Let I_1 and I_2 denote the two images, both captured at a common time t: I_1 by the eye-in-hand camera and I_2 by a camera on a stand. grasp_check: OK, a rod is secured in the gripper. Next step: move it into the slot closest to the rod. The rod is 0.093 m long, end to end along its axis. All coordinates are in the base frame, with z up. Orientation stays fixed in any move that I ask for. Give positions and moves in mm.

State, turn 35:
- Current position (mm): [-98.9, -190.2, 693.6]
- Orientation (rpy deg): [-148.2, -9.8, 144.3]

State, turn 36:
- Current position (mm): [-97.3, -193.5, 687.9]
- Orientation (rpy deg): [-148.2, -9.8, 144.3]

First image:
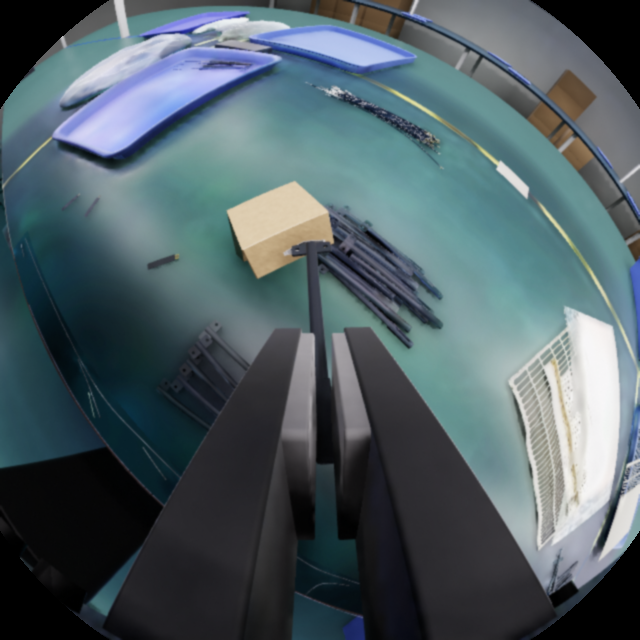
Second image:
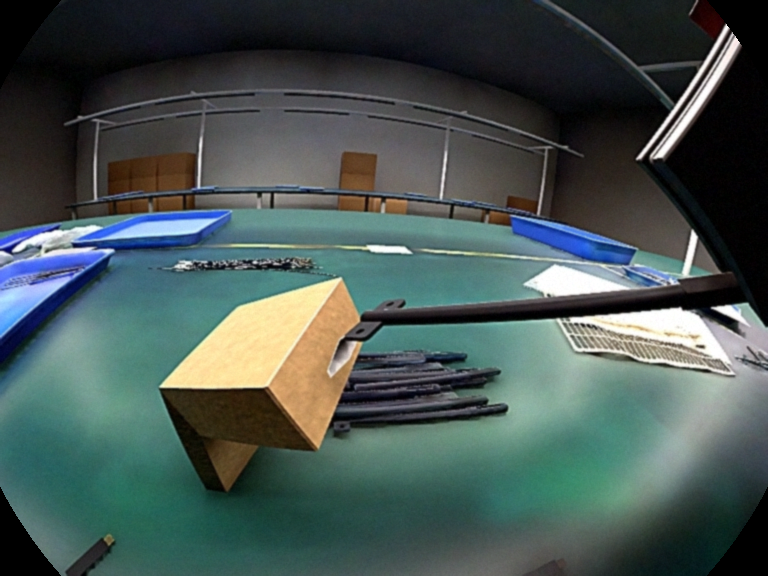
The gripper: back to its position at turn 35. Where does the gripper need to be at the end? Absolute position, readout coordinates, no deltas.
[-98.9, -190.2, 693.6]
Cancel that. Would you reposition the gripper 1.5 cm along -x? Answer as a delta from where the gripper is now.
[-15.0, 0.0, 0.0]
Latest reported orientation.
[-148.2, -9.8, 144.3]
